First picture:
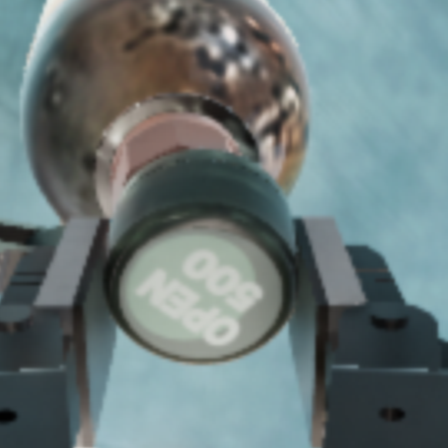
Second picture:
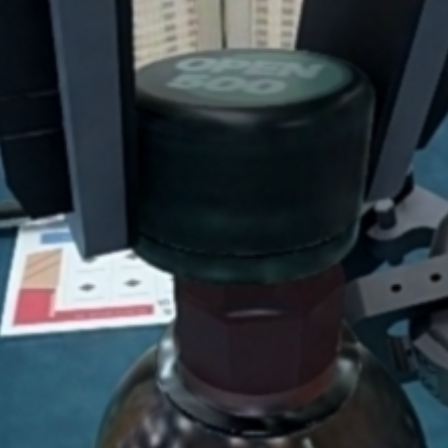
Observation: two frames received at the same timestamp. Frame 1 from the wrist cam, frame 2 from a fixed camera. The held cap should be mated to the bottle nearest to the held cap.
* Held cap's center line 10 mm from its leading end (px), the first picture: (202, 261)
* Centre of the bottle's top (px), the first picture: (185, 212)
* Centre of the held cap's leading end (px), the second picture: (239, 228)
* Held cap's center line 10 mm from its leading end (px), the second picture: (240, 152)
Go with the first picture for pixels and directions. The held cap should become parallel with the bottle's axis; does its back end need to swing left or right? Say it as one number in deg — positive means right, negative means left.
8
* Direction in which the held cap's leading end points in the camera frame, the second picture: [0.04, 0.80, 0.60]
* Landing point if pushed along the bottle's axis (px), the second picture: (240, 270)
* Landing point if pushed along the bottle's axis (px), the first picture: (198, 210)
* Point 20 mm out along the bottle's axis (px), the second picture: (253, 130)
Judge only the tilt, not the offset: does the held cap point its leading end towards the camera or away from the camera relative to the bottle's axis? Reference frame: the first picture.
Towards
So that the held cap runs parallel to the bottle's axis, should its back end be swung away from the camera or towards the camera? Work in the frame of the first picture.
Towards
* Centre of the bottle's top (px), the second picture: (255, 264)
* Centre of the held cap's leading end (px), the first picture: (202, 227)
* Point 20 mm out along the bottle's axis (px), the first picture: (196, 263)
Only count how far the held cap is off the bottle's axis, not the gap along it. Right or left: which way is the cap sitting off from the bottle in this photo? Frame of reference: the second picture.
left
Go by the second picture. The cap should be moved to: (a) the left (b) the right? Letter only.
b
